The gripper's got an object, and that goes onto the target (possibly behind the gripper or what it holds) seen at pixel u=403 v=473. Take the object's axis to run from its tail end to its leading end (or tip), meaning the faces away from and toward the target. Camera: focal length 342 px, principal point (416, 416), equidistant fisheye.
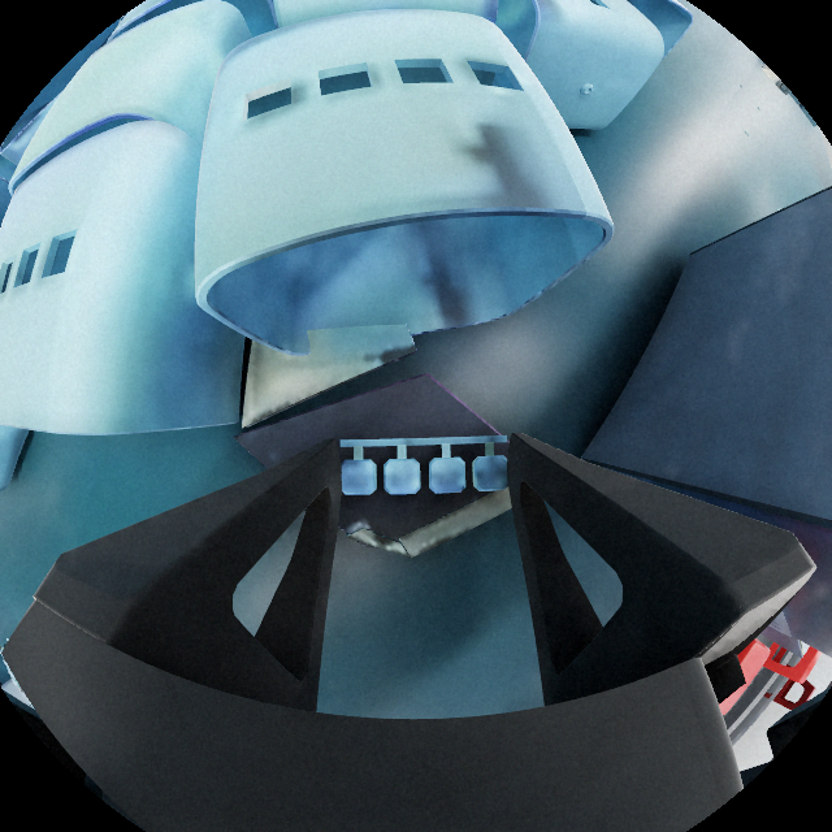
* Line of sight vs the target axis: 11°
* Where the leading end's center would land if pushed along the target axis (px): (422, 462)
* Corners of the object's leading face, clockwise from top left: (341, 440), (505, 435), (507, 488), (342, 493)
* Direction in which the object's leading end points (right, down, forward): [0.02, 0.14, 0.99]
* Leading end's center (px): (424, 465)

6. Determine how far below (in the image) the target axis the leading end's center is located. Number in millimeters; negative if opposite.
-4
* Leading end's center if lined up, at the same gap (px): (404, 477)

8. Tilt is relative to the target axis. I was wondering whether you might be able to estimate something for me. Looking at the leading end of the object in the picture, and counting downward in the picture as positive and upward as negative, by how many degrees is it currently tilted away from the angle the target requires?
+9°

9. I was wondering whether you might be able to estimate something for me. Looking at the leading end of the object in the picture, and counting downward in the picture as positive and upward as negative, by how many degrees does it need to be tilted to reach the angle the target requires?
-9°

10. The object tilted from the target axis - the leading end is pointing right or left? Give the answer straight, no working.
Right
